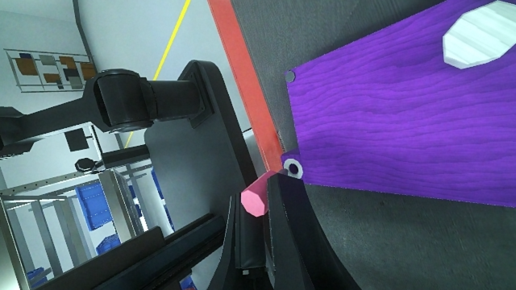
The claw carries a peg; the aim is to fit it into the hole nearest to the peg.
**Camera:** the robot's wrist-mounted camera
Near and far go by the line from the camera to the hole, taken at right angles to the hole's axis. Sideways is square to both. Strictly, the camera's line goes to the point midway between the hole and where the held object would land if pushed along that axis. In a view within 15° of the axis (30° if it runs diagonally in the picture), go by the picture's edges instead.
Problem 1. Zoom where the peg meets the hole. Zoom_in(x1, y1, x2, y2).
zoom_in(240, 110, 340, 210)
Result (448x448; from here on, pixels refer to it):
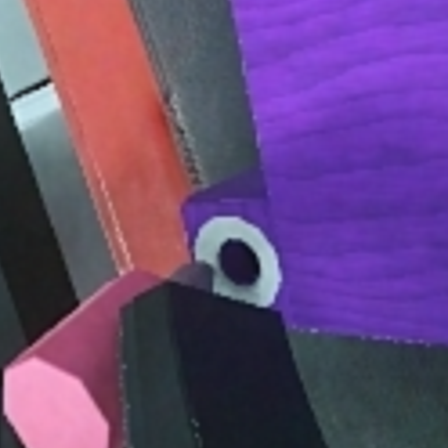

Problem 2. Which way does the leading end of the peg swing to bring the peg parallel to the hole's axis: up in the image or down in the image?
down

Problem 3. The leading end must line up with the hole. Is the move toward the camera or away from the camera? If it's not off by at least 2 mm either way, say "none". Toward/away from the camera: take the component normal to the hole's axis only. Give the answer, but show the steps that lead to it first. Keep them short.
Leading end at (205, 270), hole at (235, 264)
Gap along the axis ≈ 3.5 mm
Pushed straight in, it lands at (216, 264)
Its miss has a component of 16.5 px away from the camera
Scale that way ≈ 3.91 px/mm
Offset = 16.5 / 3.91 = 4.2 mm
Final answer: toward

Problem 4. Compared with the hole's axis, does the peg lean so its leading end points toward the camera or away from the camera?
away

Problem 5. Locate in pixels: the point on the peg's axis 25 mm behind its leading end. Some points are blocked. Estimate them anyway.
(139, 334)

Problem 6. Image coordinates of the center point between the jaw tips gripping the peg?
(104, 348)

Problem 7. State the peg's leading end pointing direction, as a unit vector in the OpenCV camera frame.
[0.56, -0.32, 0.76]

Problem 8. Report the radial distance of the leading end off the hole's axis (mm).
4.6
